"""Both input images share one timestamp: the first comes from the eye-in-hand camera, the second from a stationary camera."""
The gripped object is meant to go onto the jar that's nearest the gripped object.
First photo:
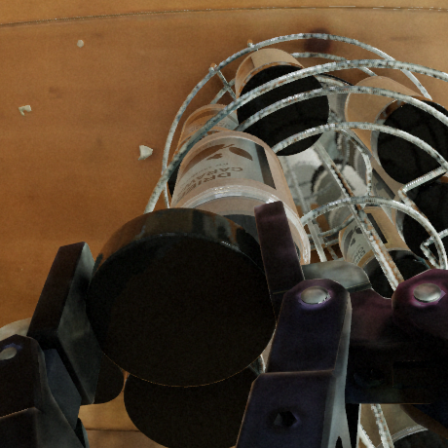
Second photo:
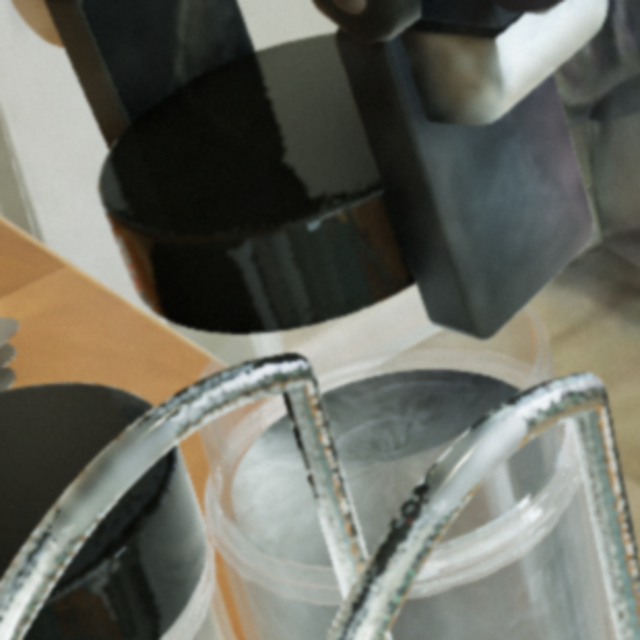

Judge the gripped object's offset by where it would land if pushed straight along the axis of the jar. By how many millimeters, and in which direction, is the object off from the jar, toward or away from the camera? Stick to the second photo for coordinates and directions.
13.9 mm away from the camera
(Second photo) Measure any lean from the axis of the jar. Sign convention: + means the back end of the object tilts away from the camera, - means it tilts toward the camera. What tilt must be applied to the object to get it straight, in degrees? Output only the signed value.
+5
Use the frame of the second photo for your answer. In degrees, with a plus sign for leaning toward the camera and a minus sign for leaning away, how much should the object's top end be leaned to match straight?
-5°
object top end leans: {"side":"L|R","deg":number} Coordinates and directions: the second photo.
{"side":"L","deg":4}
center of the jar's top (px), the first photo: (235,280)
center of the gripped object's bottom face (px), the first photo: (182,287)
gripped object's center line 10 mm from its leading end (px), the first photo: (181,312)
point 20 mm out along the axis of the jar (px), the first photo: (237,319)
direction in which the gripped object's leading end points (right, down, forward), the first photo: [-0.06, -0.36, 0.93]
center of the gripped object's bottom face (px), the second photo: (313,215)
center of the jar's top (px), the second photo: (368,364)
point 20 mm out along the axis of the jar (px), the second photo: (328,204)
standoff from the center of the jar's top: 12.6 mm
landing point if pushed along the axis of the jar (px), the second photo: (336,309)
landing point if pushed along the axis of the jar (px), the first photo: (185,265)
